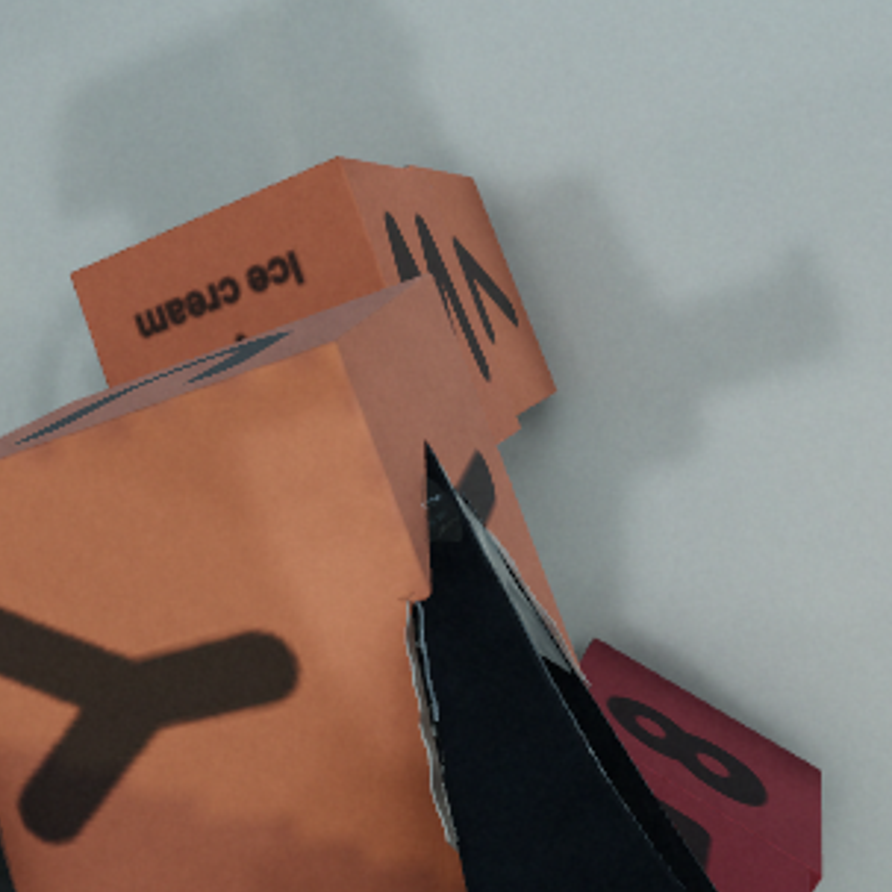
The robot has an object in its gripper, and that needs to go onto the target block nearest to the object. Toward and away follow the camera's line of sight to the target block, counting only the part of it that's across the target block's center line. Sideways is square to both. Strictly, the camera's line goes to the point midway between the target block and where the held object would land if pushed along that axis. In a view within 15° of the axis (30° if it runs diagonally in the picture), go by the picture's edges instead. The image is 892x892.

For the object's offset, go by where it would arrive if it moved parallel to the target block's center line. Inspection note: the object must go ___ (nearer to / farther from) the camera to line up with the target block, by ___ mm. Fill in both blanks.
Farther from, 16.0 mm
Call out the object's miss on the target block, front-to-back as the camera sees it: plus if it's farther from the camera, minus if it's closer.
-16.0 mm
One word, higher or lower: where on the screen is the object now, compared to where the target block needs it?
lower
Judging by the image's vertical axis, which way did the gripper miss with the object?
Down
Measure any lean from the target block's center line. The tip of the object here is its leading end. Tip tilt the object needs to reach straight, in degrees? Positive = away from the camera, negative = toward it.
-3.4°
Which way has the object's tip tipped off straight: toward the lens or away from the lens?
Away from the lens, by 3.4°.
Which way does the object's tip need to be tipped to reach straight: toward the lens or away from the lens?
Toward the lens, by 3.4°.
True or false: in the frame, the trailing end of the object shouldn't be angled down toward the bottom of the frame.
True
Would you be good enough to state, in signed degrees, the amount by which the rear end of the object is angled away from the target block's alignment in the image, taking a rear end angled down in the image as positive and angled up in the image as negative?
+7.1°
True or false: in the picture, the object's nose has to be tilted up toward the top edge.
False
